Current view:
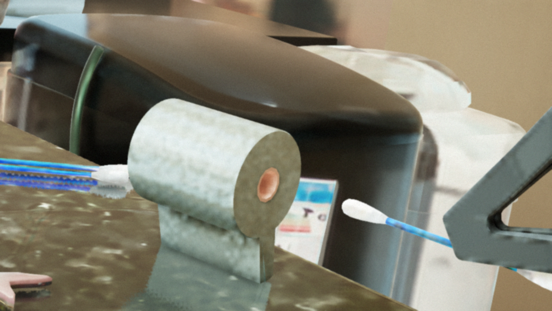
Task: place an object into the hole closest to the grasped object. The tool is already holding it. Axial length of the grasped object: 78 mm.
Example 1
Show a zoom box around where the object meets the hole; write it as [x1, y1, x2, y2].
[230, 50, 490, 310]
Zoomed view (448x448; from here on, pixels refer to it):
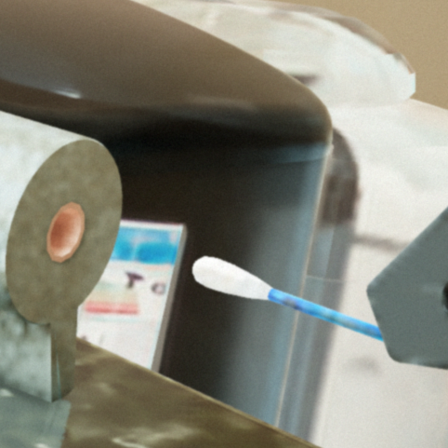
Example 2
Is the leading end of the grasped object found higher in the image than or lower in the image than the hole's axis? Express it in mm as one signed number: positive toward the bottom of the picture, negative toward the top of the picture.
-2
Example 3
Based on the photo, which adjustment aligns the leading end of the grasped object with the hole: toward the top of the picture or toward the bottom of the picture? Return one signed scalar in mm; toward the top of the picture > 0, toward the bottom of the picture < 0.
-2
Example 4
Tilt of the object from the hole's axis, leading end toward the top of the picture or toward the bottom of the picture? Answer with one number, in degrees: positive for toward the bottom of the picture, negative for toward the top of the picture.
-1
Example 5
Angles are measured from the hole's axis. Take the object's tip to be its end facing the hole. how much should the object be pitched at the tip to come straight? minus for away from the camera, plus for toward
-4°
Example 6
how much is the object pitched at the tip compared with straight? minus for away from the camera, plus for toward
+4°
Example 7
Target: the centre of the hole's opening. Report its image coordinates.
[65, 232]
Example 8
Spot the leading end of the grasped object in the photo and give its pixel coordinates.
[194, 266]
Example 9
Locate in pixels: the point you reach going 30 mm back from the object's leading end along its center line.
[335, 317]
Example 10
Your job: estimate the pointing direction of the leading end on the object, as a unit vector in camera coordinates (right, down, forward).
[-0.82, -0.29, 0.49]
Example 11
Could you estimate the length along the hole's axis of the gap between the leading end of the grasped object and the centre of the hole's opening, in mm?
30 mm
